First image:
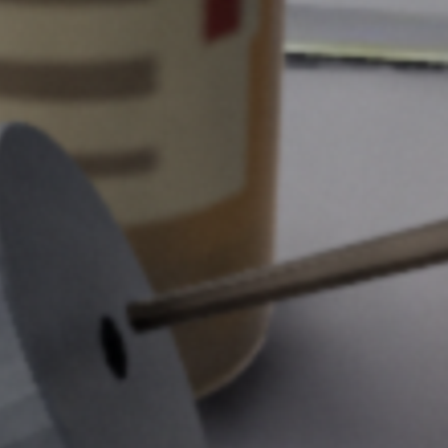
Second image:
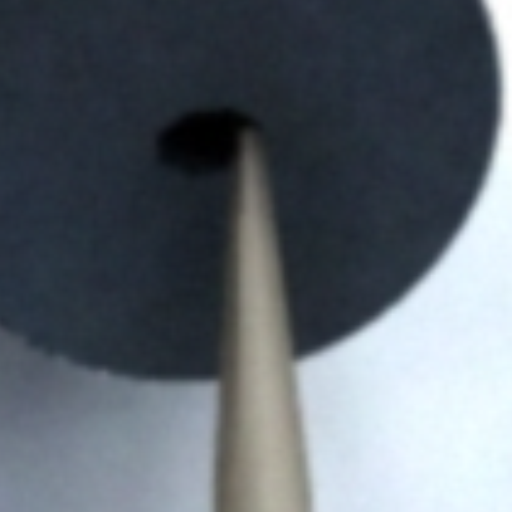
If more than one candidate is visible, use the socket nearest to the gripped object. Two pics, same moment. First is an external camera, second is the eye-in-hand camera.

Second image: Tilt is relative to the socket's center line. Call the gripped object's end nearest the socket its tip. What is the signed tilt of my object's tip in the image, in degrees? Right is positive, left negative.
9°
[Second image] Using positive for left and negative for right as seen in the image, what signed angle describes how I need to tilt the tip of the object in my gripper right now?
9°
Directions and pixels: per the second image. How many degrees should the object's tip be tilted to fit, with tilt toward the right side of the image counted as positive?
-9°
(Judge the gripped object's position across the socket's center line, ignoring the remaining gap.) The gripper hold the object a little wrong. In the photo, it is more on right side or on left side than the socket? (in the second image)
Right side
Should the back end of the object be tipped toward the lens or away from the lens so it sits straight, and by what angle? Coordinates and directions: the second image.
Toward the lens, 3°
